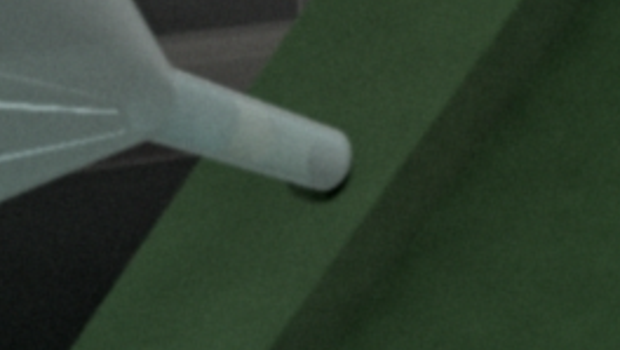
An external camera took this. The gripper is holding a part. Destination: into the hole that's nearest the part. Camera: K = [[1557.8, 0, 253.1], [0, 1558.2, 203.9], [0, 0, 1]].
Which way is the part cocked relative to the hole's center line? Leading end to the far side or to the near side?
near side

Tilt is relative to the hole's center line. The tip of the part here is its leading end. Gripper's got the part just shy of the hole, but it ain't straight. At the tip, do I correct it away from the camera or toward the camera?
Away

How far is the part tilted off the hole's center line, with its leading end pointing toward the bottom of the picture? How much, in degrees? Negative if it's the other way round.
5

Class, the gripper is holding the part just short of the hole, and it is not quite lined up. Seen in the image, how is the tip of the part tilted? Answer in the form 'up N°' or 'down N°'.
down 5°

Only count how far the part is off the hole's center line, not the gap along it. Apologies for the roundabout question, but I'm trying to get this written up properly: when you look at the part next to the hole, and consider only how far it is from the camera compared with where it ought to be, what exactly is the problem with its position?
It's too close to the camera

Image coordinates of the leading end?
[326, 159]

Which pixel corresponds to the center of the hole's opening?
[316, 166]

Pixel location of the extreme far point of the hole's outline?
[283, 159]

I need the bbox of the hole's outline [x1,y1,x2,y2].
[282, 128, 350, 203]

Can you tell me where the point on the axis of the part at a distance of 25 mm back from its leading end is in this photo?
[221, 124]

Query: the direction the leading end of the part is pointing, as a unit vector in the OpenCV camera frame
[0.66, 0.19, 0.73]

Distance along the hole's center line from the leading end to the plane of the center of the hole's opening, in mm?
3.2 mm

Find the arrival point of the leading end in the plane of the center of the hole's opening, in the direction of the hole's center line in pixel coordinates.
[334, 161]

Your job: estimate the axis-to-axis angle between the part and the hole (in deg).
15

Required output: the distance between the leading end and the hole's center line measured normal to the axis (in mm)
3.4
